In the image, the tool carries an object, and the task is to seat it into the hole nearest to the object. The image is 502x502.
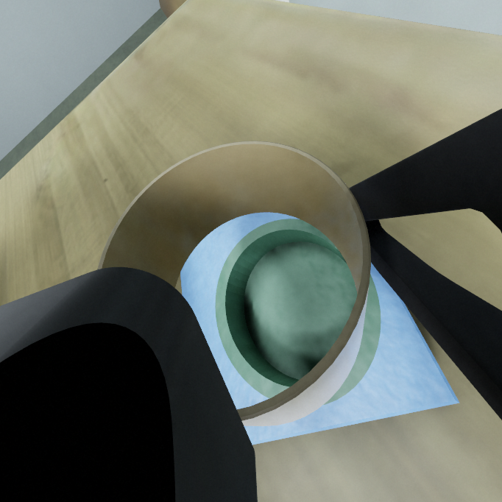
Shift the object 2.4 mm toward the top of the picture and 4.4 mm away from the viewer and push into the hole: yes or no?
No. Swing the object's tail end 13° toward the bottom of the picture and 4° away from the viewer, pivoting on its leading end. Then make that move, and slide it straight in.
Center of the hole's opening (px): [287, 297]
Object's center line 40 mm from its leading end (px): [226, 247]
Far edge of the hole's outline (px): [229, 276]
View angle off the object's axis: 23°
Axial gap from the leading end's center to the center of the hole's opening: 55.2 mm
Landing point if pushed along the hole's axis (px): [293, 305]
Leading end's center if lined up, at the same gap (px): [249, 282]
